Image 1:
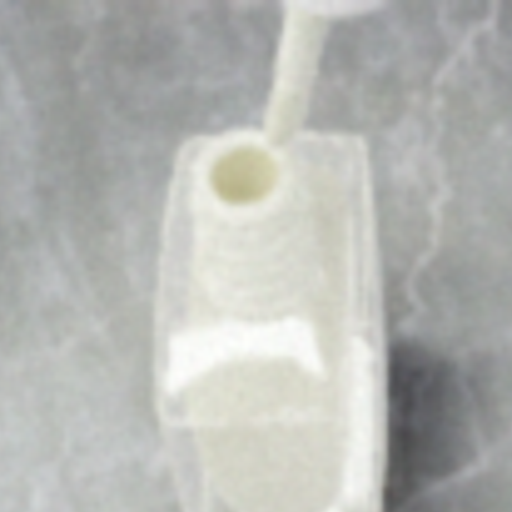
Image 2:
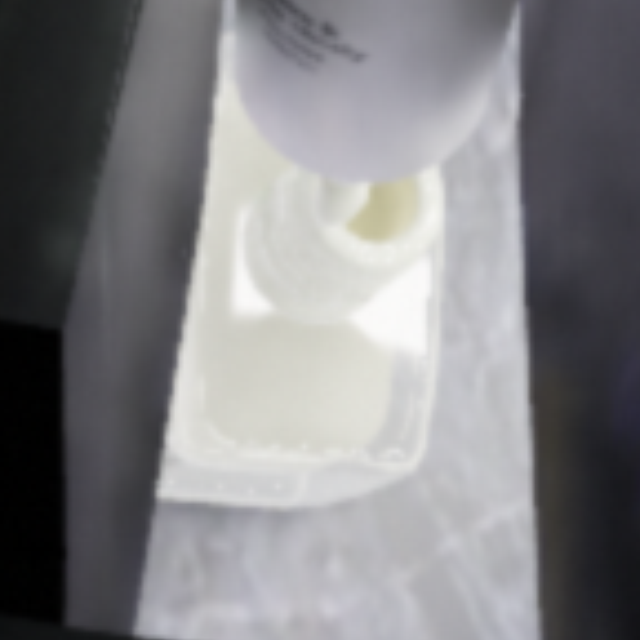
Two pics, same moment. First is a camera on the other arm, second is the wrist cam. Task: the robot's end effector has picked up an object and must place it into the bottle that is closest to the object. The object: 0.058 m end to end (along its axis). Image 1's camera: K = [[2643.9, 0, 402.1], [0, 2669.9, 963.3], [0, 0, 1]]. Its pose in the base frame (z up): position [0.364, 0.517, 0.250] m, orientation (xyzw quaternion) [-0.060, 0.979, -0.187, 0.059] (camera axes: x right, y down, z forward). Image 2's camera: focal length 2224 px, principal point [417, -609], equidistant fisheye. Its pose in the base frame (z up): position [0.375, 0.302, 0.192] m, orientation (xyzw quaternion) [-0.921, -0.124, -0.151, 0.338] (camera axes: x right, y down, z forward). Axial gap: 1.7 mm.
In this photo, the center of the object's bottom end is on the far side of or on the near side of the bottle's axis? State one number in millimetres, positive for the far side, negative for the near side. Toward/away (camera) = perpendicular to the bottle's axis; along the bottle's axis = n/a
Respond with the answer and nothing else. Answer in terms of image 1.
1
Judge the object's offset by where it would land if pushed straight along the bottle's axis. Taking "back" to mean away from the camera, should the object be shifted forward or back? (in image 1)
forward
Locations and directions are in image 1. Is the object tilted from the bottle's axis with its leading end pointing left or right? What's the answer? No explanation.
left
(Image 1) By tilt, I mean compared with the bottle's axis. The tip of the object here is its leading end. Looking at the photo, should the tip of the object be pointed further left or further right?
It should be pointed further right.
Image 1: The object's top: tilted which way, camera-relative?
Toward the camera.
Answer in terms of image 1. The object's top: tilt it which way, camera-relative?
Away from the camera.
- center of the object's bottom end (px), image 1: [279, 141]
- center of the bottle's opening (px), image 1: [244, 174]
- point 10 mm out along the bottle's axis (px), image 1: [228, 102]
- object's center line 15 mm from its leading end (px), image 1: [303, 36]
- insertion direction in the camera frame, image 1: [0.09, 0.37, 0.92]
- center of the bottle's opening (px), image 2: [377, 196]
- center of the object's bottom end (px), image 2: [338, 212]
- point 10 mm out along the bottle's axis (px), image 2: [428, 154]
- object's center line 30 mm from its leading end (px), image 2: [366, 45]
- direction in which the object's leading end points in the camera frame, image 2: [-0.09, 0.65, 0.76]
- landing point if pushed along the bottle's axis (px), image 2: [330, 218]
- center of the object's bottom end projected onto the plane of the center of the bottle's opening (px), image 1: [281, 153]
